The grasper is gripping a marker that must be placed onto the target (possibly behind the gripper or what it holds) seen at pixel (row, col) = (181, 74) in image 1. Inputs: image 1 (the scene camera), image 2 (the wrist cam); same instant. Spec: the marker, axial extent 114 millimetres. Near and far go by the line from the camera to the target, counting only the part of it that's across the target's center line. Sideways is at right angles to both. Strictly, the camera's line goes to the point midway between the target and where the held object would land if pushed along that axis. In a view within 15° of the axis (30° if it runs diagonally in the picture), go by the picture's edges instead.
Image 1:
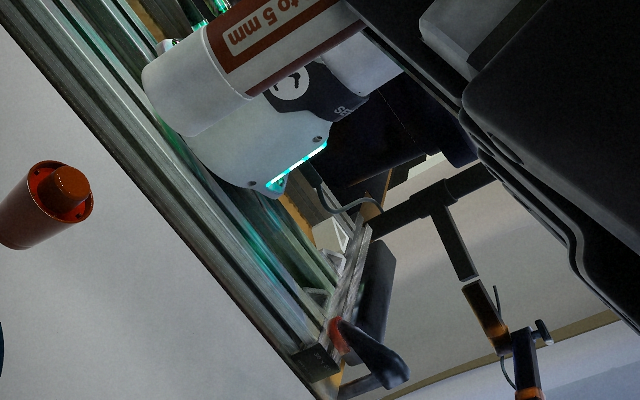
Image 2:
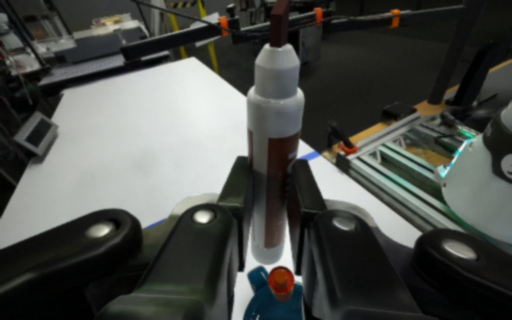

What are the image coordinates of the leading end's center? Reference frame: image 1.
(171,101)
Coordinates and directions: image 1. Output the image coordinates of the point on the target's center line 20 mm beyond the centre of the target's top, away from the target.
(123,143)
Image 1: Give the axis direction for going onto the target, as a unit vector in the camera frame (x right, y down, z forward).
[-0.79, 0.45, 0.41]
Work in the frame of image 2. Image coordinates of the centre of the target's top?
(280,276)
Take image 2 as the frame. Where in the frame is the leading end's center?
(267,249)
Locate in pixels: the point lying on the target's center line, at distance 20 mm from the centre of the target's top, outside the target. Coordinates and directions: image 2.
(278,262)
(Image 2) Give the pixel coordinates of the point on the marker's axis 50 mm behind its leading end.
(270,188)
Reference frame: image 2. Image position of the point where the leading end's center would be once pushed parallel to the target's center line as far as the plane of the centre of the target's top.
(273,279)
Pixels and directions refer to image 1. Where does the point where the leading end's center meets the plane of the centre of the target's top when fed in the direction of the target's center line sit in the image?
(60,188)
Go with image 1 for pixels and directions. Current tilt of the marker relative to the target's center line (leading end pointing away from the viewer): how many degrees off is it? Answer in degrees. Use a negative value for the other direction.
-6
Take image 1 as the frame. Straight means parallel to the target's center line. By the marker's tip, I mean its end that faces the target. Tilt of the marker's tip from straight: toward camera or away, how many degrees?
Toward, 6°
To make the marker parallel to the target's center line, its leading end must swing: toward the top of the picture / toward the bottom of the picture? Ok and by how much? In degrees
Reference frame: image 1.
Down, 4 degrees
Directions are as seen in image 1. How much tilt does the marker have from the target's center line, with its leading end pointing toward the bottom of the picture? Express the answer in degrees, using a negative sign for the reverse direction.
-4
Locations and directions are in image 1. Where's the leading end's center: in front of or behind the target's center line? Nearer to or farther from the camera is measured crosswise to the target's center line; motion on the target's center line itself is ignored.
In front
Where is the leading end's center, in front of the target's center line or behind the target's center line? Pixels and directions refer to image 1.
In front
